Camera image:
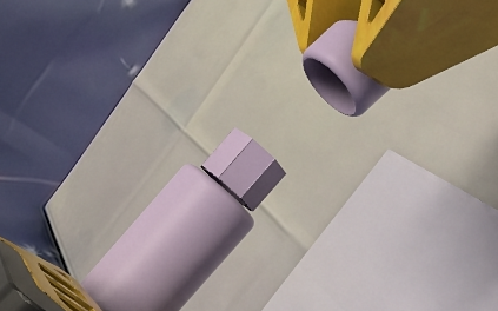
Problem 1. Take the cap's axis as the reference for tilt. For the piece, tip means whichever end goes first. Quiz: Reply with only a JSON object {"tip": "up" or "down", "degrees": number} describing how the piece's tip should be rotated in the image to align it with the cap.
{"tip": "down", "degrees": 6}

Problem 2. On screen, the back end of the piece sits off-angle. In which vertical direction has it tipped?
Down

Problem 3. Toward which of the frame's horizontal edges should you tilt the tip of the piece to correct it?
Toward the bottom edge

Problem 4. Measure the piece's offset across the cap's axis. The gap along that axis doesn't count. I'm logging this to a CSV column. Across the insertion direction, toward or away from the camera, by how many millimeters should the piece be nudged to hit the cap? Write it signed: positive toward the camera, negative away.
-12.2

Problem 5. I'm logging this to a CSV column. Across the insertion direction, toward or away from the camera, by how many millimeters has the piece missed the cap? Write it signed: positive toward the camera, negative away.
12.2

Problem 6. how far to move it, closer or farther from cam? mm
farther, 12.2 mm
